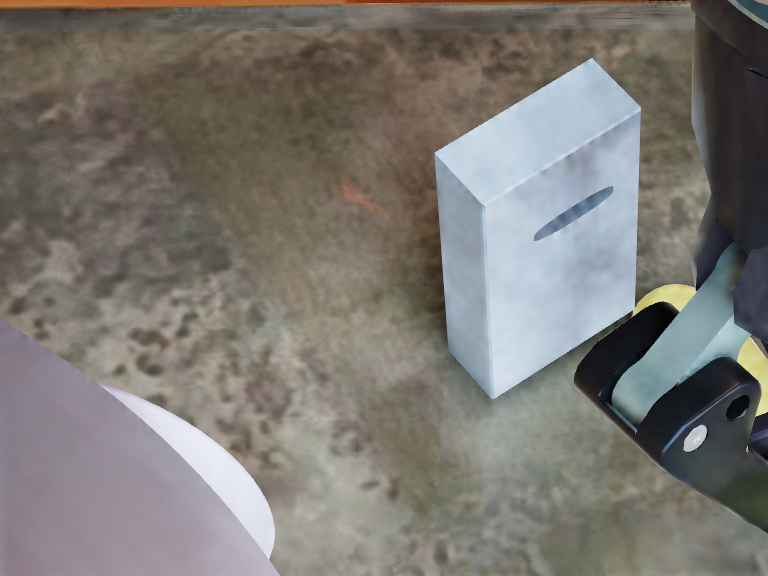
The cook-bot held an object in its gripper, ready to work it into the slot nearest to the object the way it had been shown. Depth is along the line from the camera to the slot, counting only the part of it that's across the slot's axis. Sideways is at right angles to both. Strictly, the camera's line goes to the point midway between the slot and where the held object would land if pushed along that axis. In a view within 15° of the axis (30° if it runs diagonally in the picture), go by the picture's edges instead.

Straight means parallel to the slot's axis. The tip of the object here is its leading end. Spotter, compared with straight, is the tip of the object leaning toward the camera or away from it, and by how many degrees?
Away from the camera, 3°
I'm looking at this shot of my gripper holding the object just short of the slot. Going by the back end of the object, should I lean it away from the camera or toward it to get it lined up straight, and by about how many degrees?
Away from the camera, 3°
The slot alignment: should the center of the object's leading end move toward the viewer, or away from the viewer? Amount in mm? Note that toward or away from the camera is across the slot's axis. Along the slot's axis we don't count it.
4.6 mm toward
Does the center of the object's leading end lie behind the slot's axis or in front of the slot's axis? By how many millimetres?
4.6 mm behind
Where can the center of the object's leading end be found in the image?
(649, 294)
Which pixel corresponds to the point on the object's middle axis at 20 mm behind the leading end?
(703, 351)
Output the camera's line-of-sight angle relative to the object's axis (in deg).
62
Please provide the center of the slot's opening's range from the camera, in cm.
63.5 cm
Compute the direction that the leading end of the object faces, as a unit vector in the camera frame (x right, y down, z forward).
[-0.55, -0.64, 0.53]
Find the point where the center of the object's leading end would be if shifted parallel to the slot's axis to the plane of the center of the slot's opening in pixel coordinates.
(579, 220)
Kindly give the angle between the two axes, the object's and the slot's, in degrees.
3
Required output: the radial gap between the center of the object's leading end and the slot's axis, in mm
4.6
